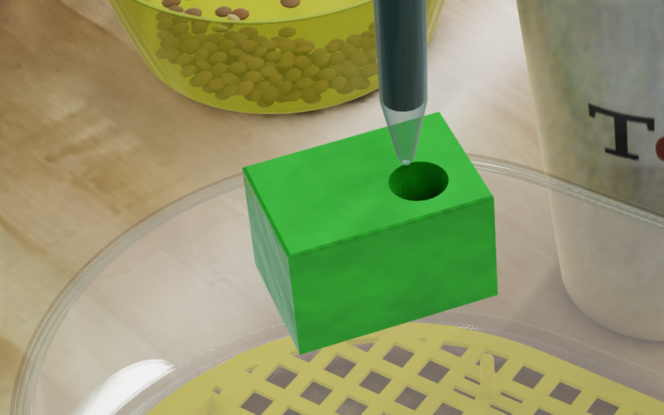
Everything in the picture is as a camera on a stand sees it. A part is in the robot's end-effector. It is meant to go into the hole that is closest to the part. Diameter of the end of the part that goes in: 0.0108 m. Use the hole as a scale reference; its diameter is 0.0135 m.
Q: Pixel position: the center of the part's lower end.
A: (406, 162)
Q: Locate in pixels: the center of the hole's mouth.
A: (418, 181)
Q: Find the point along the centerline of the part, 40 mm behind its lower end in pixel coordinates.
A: (400, 16)
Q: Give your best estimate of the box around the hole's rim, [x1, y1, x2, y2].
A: [388, 161, 448, 200]
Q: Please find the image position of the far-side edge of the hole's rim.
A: (417, 161)
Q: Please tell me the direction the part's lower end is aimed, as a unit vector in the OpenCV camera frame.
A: [0.05, 0.76, 0.64]
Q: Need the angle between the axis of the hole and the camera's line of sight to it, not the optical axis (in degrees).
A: 49°
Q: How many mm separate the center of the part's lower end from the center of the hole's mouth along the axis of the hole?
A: 2.4 mm
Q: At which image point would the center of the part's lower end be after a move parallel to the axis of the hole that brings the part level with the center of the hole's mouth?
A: (406, 170)
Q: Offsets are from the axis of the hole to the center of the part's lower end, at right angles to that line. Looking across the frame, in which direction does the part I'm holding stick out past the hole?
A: To the left.
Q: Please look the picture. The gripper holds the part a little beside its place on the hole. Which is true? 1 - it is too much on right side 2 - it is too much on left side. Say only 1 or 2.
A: 2
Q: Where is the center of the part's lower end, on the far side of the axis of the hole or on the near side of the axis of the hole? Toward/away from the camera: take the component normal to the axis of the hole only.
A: far side
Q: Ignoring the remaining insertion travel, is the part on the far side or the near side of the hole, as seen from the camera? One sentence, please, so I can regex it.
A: It is on the far side.
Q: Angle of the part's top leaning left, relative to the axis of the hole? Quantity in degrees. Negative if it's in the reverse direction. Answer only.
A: -1
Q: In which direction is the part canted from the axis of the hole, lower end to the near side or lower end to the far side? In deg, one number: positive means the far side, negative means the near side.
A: -1
